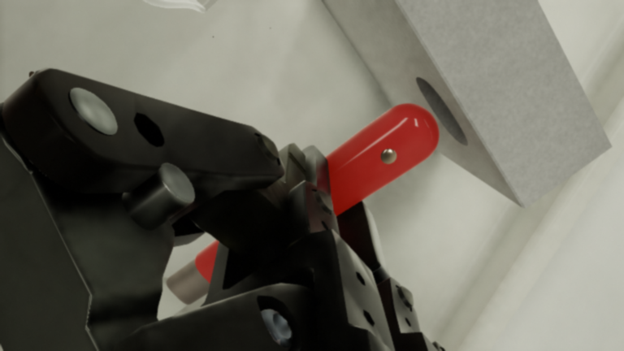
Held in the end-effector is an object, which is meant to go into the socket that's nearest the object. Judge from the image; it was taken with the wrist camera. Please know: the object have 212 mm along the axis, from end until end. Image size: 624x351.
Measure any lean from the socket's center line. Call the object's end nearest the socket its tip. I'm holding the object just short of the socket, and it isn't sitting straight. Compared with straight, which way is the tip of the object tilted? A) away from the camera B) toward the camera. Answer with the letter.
B

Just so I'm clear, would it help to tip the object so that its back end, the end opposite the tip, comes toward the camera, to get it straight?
Yes

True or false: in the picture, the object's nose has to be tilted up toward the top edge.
True
